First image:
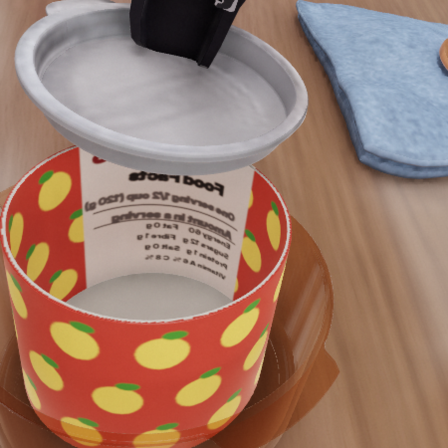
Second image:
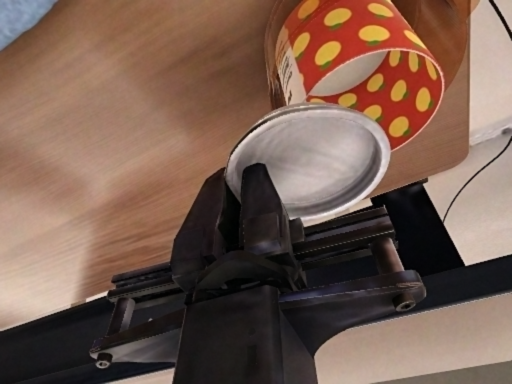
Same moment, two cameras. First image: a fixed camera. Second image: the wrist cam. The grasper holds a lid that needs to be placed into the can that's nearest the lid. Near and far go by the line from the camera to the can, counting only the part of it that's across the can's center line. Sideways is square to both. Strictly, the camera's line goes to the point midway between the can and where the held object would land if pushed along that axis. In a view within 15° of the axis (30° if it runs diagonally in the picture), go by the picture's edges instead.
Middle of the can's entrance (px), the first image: (156, 215)
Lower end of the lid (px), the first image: (170, 101)
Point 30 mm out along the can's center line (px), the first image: (161, 104)
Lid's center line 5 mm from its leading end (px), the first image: (173, 84)
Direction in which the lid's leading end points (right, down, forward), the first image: [-0.30, 0.74, 0.60]
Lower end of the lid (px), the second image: (303, 159)
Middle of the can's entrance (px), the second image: (366, 116)
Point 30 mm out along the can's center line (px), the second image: (392, 172)
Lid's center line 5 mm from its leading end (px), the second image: (305, 168)
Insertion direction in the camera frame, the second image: [-0.11, -0.81, 0.58]
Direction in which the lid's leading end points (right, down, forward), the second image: [-0.08, -0.78, 0.62]
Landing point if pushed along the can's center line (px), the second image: (298, 140)
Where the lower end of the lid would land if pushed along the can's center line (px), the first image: (168, 136)
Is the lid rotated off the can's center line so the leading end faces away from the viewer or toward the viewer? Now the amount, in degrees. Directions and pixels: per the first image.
0°
